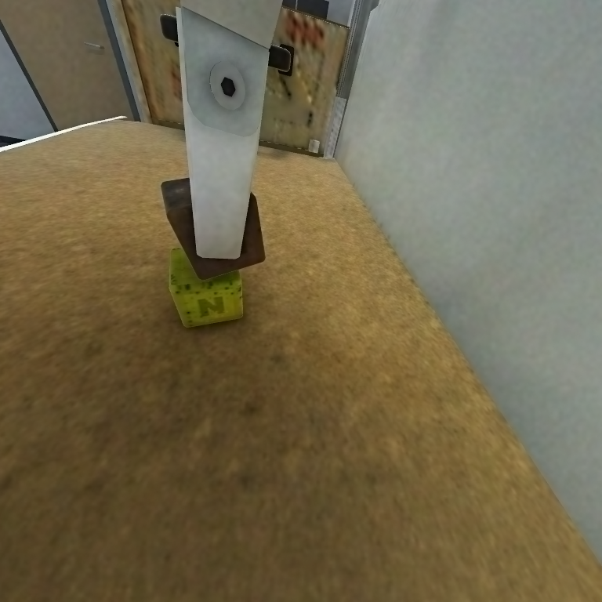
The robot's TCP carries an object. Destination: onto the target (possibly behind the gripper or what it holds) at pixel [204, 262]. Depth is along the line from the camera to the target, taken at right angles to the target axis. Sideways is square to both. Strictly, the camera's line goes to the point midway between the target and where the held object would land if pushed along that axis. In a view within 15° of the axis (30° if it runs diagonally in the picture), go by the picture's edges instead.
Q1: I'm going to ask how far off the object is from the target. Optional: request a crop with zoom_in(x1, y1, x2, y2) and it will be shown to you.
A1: zoom_in(160, 160, 380, 380)
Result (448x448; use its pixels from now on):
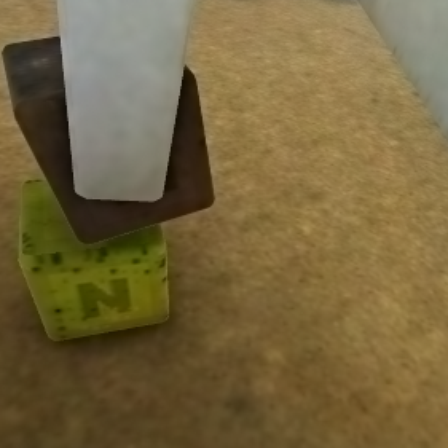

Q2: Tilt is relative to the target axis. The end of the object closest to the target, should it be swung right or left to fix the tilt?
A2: It should be swung left.

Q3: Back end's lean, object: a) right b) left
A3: b

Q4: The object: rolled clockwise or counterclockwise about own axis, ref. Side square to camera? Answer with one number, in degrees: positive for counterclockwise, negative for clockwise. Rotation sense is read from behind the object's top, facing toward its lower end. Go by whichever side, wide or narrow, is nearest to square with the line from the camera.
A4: 4

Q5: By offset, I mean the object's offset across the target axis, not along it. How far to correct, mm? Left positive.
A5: 12.9 mm

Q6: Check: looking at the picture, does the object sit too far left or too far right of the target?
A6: Too far right

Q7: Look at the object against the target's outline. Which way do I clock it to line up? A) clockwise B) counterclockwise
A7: A
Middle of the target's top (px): (90,208)
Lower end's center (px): (136,192)
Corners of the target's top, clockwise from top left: (21,177), (144,171), (164,241), (18,257)
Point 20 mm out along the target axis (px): (77,144)
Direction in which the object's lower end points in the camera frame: [0.00, 0.65, 0.76]
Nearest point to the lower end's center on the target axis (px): (87,192)
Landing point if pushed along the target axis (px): (138,207)
